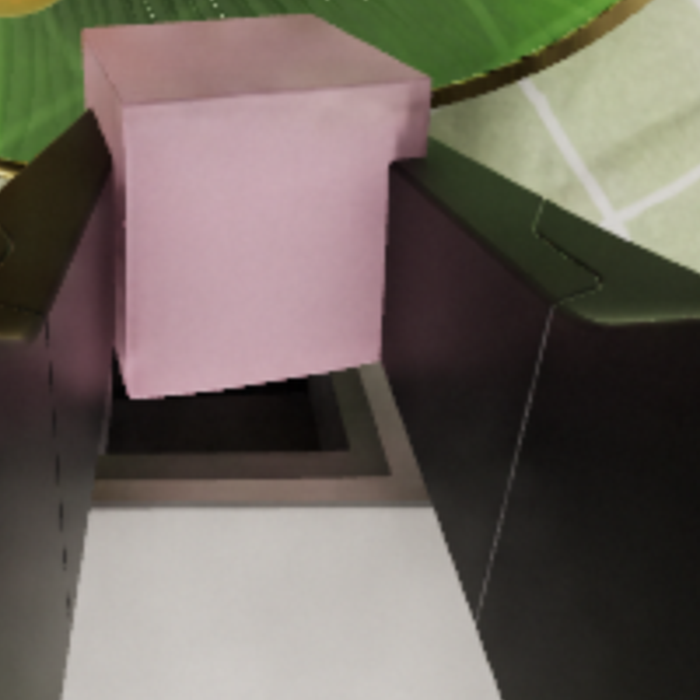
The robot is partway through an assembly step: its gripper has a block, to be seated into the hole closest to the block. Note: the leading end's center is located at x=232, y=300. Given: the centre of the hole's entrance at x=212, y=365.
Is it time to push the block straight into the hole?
No. Roll the block 13° clockwise, as seen from its rear end. Move the block 3 mm left and 12 mm farther from the camera. Then push it straight in.

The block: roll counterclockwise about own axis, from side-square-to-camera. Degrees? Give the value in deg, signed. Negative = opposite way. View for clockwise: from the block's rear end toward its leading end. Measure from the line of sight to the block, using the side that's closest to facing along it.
16

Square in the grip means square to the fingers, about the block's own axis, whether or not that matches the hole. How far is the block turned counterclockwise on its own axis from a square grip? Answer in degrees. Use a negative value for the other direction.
9

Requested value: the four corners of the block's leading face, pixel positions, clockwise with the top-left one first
x=91, y=251, x=305, y=227, x=414, y=363, x=127, y=405

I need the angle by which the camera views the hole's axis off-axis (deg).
54

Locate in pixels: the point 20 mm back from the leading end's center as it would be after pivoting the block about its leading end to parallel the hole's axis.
x=231, y=156

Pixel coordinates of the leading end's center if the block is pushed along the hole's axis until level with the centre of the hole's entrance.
x=233, y=420
